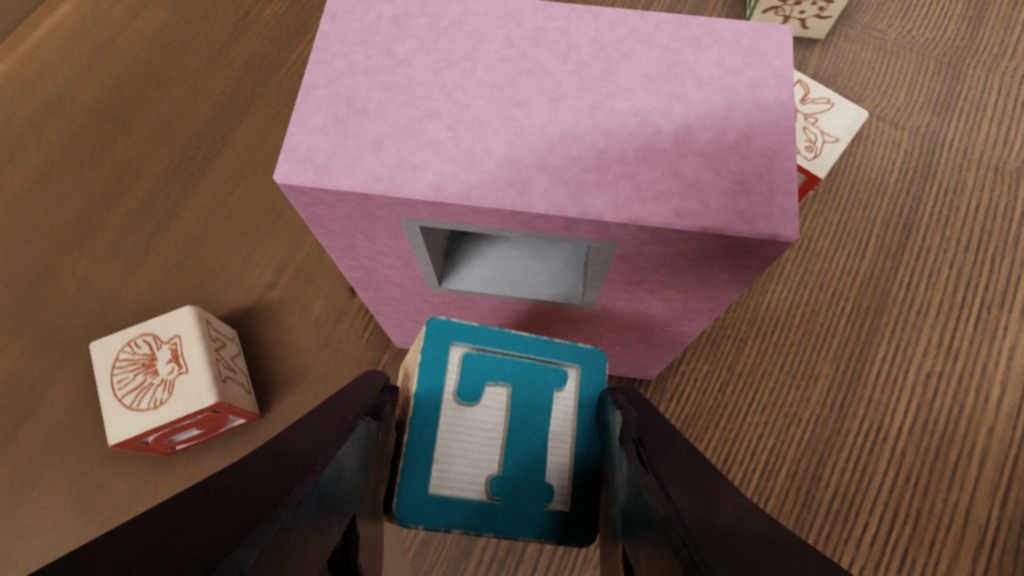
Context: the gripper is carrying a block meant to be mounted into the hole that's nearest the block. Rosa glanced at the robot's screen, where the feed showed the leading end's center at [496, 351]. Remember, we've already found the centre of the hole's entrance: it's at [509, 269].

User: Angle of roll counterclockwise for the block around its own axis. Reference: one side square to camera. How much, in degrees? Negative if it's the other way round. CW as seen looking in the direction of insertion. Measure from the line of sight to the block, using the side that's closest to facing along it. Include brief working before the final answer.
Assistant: Across its leading end, its midline runs from [414, 336] to [574, 366]
Square to the camera, that would run from [413, 341] to [579, 362]
So it's rolled about 13° clockwise
=> -13
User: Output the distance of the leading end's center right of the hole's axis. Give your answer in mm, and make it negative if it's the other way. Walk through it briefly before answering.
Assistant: Leading end at [496, 351], hole at [509, 269]
Gap along the axis ≈ 17.5 mm
Pushed straight in, it lands at [509, 262]
Its miss has a component of 1.1 px left
Scale that way ≈ 5.22 px/mm
Offset = 1.1 / 5.22 = 0.2 mm
=> -0.2
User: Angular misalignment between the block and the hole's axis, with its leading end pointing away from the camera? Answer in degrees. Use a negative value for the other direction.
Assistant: 1
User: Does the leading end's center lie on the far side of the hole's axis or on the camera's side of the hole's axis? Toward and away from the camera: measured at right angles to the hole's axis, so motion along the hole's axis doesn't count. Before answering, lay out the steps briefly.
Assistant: Leading end at [496, 351], hole at [509, 269]
Gap along the axis ≈ 17.5 mm
Pushed straight in, it lands at [509, 262]
Its miss has a component of 7.6 px towards the camera
Scale that way ≈ 1.96 px/mm
Offset = 7.6 / 1.96 = 3.9 mm
=> camera's side
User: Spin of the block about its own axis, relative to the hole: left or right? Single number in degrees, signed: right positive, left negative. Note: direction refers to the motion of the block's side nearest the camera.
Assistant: 17
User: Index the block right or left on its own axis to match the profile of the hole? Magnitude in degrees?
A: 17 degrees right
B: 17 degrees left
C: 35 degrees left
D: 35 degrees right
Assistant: B
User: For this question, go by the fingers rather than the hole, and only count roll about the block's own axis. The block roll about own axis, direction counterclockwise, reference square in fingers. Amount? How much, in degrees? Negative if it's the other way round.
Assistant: -15
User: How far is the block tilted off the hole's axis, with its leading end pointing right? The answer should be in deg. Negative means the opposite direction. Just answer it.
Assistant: -1
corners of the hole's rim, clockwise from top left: [418, 225], [600, 246], [581, 304], [439, 287]
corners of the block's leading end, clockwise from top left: [427, 312], [608, 347], [547, 380], [403, 355]
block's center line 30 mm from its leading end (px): [474, 531]
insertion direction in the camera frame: [0.13, -0.93, 0.34]
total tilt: 2 degrees
